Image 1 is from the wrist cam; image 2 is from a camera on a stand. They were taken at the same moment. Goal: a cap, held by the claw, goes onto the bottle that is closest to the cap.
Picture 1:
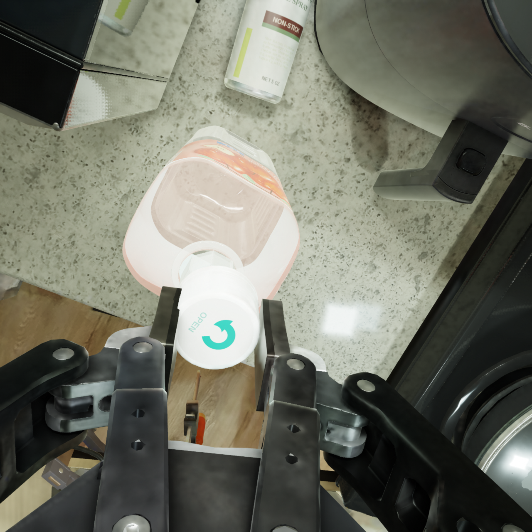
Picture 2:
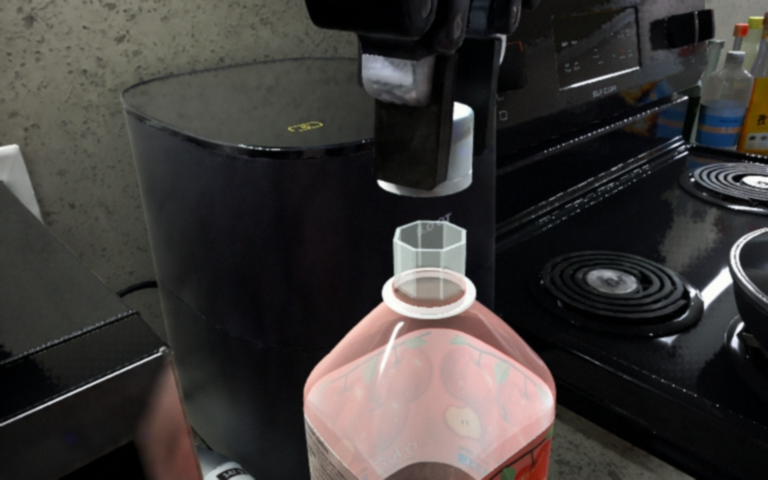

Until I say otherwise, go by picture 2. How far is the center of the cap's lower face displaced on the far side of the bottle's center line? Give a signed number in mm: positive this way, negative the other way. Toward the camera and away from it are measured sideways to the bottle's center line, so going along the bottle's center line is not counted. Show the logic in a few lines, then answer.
Picture 2: leading end at (424, 180), bottle at (430, 235)
Picture 1: leading end at (217, 302), bottle at (208, 293)
Let g be the gap along the axis, d the offset away from picture 2's camera, and s the offset to the right in picture 2
s ≈ -2.0 mm
In picture 2 it looks 17.8 mm out along the axis: 0.91 g + 0.42 d = 17.8
In picture 1 it looks 3.5 mm across the axis (right is positive): 0.9 d + 0.44 s = 3.5
Solving: g = 17.3 mm, d = 4.9 mm
Answer: 4.9

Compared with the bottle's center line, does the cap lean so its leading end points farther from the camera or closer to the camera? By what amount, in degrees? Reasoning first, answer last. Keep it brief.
Leading end at (424, 180)
10 mm back along its center line: (424, 150)
If it were straight, that would be at (424, 150)
The difference has a component of 0.1 px closer to the camera
At about 0.91 px/mm, that's 0.1 / 0.91 = 0.1 mm
Its back end leans asin(0.1 / 10) = 1° that way, so its leading end points farther from the camera
Answer: farther, 1 degree

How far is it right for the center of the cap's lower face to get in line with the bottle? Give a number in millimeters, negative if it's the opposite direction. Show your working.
Leading end at (424, 180), bottle at (430, 235)
Gap along the axis ≈ 17.3 mm
Pushed straight on, it lands at (424, 228)
Its miss has a component of 6.1 px left
Scale that way ≈ 3.0 px/mm
Offset = 6.1 / 3.0 = 2.0 mm
Answer: 2.0

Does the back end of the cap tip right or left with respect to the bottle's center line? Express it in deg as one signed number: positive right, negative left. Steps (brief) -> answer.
Leading end at (424, 180)
10 mm back along its center line: (424, 150)
If it were straight, that would be at (424, 150)
The difference has a component of 0.4 px right
At about 3.16 px/mm, that's 0.4 / 3.16 = 0.1 mm
Its back end leans asin(0.1 / 10) = 1° that way, so its leading end points left
Answer: 1

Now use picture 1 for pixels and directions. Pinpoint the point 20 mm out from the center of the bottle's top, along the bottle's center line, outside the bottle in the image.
(206, 314)

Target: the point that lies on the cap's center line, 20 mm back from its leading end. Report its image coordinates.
(215, 328)

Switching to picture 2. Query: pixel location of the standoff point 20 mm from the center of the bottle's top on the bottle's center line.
(430, 177)

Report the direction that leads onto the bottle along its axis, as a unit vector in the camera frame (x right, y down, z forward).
[0.03, 0.90, 0.43]

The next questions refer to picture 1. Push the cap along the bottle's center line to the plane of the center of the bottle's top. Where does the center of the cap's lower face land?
(218, 285)

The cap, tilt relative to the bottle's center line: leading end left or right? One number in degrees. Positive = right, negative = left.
0
